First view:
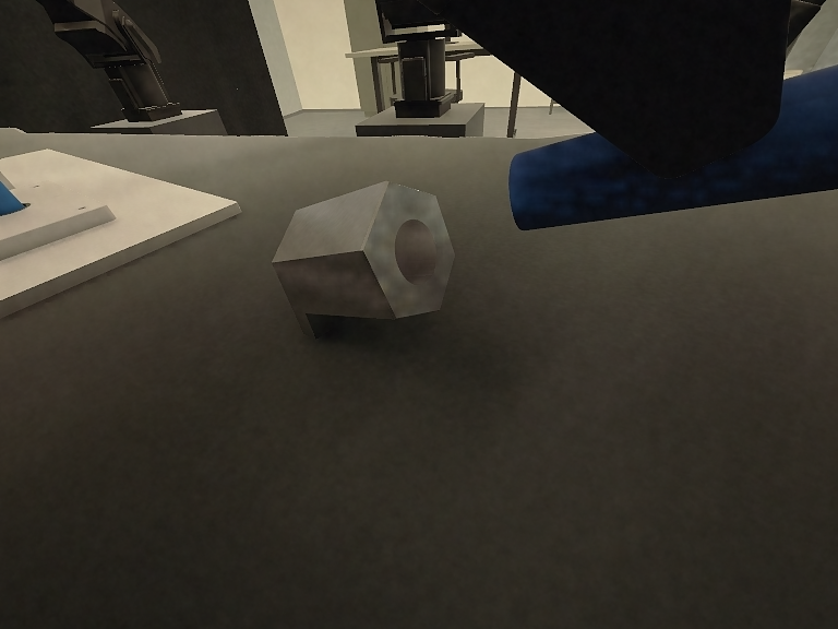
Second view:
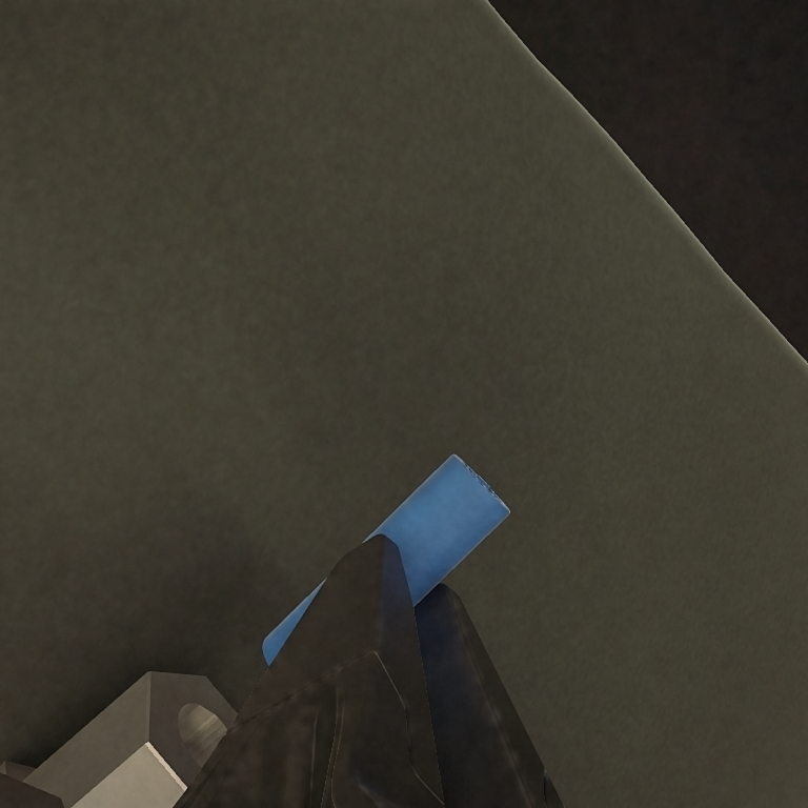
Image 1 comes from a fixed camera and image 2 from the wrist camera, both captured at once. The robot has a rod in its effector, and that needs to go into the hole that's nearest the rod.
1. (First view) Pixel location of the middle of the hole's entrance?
(417, 253)
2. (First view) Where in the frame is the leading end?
(515, 194)
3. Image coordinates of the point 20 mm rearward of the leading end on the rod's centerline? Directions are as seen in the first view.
(636, 170)
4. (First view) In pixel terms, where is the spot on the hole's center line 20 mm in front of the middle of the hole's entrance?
(490, 245)
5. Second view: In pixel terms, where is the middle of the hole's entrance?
(209, 739)
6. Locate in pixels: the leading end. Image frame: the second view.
(287, 672)
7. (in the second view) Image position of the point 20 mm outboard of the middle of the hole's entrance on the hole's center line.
(283, 675)
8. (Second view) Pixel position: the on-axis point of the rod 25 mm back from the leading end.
(382, 579)
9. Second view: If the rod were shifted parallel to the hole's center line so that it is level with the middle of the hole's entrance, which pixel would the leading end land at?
(187, 758)
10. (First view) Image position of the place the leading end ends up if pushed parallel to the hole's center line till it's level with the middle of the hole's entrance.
(418, 214)
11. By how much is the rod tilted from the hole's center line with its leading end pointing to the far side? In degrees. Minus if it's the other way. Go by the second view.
+1
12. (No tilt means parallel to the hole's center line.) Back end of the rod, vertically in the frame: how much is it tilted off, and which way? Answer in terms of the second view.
4°, up
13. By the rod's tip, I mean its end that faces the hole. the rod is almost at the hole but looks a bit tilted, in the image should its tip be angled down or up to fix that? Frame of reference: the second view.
its tip should be angled up.
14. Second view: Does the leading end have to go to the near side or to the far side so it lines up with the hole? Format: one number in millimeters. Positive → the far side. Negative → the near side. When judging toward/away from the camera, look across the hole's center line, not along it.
+9.6
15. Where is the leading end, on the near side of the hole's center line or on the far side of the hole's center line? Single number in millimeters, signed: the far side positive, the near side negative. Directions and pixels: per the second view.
-9.6
